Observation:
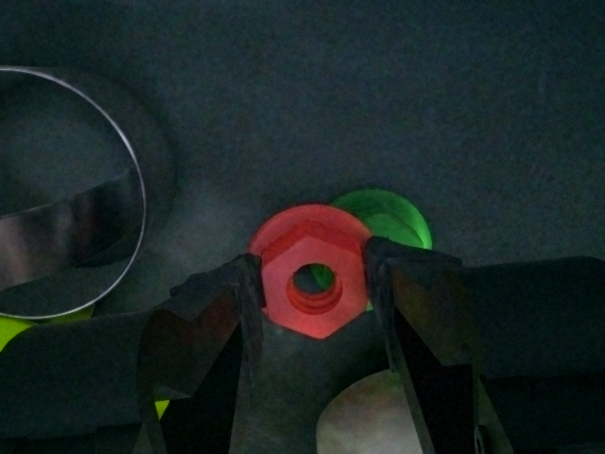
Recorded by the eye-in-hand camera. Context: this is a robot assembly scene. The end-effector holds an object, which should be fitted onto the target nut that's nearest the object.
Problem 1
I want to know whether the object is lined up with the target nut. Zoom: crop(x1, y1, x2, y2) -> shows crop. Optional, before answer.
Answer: crop(190, 20, 530, 360)
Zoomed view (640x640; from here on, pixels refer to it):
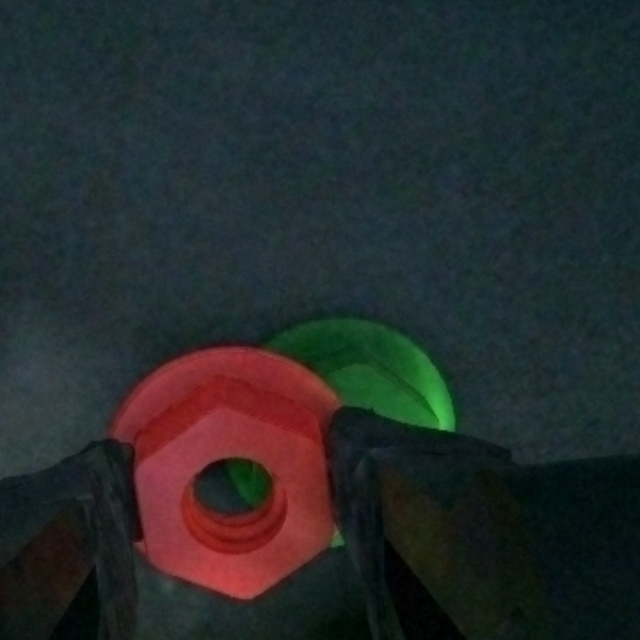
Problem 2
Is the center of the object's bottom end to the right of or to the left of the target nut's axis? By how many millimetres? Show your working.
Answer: Leading end at [231, 466], target nut at [347, 457]
Gap along the axis ≈ 1.5 mm
Pushed straight on, it lands at [231, 462]
Its miss has a component of 115.1 px to the left
Scale that way ≈ 7.35 px/mm
Offset = 115.1 / 7.35 = 15.7 mm
So: Left, 15.7 mm
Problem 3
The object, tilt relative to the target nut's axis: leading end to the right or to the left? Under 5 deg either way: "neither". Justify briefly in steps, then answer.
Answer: Leading end at [231, 466]
10 mm back along its center line: [233, 496]
If it were straight, that would be at [232, 491]
The difference has a component of 0.6 px to the right
At about 7.88 px/mm, that's 0.6 / 7.88 = 0.1 mm
Its tail end leans asin(0.1 / 10) = 1° that way, so its leading end points to the left
So: neither
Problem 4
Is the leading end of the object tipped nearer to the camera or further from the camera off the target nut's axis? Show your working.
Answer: Leading end at [231, 466]
10 mm back along its center line: [233, 496]
If it were straight, that would be at [232, 491]
The difference has a component of 5.2 px further from the camera
At about 7.45 px/mm, that's 5.2 / 7.45 = 0.7 mm
Its tail end leans asin(0.7 / 10) = 4° that way, so its leading end points nearer to the camera
So: Nearer
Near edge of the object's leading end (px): [206, 346]
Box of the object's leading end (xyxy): [103, 343, 358, 579]
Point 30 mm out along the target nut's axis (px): [376, 542]
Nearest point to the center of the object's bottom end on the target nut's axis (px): [348, 460]
